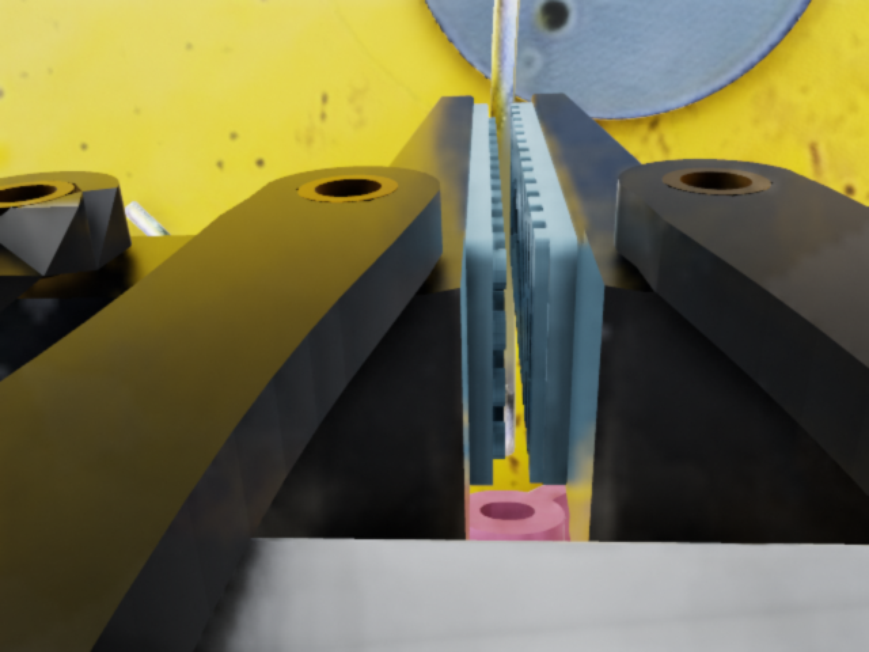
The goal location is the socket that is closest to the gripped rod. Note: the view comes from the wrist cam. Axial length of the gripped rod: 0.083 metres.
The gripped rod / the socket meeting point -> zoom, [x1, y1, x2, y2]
[300, 300, 630, 630]
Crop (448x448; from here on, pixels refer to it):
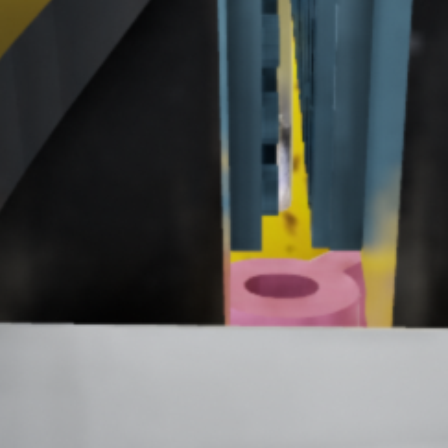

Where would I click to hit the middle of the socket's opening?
[281, 285]

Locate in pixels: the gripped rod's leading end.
[277, 205]

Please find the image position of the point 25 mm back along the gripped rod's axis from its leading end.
[281, 23]

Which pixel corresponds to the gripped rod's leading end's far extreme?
[278, 198]

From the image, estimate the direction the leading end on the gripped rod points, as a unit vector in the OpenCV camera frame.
[0.02, 0.91, 0.42]

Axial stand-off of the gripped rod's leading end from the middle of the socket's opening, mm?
9 mm

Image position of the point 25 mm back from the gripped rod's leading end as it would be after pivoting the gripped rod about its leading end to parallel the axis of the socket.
[282, 8]

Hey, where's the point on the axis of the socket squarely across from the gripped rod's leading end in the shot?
[283, 215]

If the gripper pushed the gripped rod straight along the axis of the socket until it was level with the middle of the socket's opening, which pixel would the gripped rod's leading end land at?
[276, 273]

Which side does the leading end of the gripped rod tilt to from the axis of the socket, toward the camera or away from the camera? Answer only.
away

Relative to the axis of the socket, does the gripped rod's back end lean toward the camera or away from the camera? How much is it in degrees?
toward, 15.6°

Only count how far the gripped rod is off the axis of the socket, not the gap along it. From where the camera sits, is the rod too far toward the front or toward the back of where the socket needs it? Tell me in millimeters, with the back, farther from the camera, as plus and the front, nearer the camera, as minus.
+4 mm

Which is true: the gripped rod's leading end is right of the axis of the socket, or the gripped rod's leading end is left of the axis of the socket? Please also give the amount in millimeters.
left, 1 mm
